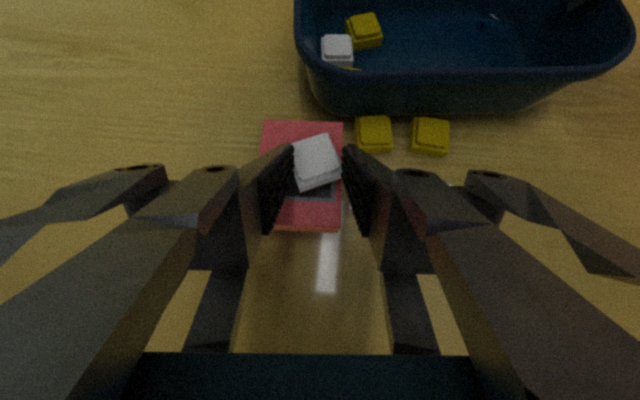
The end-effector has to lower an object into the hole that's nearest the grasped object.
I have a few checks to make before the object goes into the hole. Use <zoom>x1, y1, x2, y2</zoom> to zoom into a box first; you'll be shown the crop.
<zoom>260, 100, 370, 210</zoom>
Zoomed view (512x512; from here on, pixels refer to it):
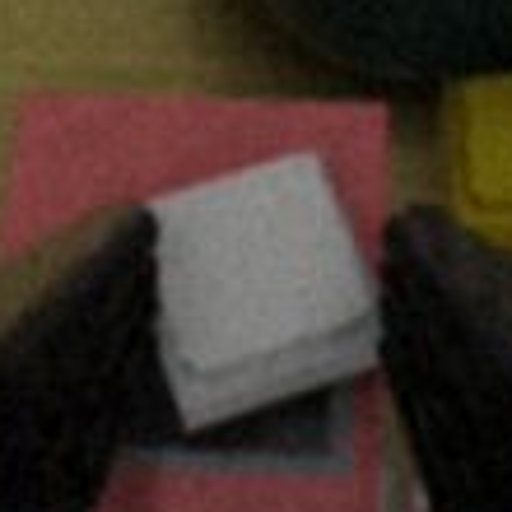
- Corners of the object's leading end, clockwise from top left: (119, 248), (312, 185), (389, 361), (187, 432)
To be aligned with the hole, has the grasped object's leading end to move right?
No
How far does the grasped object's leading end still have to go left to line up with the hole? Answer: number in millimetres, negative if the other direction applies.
5
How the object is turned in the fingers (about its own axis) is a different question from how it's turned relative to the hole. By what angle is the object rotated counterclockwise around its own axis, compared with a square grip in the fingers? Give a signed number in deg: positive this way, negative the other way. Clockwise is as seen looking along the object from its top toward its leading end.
21
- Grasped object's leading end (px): (252, 304)
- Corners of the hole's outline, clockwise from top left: (131, 249), (336, 257), (329, 455), (111, 445)
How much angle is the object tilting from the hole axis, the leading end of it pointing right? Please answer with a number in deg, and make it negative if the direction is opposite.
-1
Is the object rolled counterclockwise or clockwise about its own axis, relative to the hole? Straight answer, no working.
Counterclockwise
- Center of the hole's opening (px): (226, 349)
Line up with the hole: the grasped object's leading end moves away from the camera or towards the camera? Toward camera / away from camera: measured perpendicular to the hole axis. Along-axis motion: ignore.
Towards
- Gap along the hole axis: 5 mm
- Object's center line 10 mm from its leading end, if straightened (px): (249, 272)
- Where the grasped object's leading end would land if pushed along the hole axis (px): (253, 317)
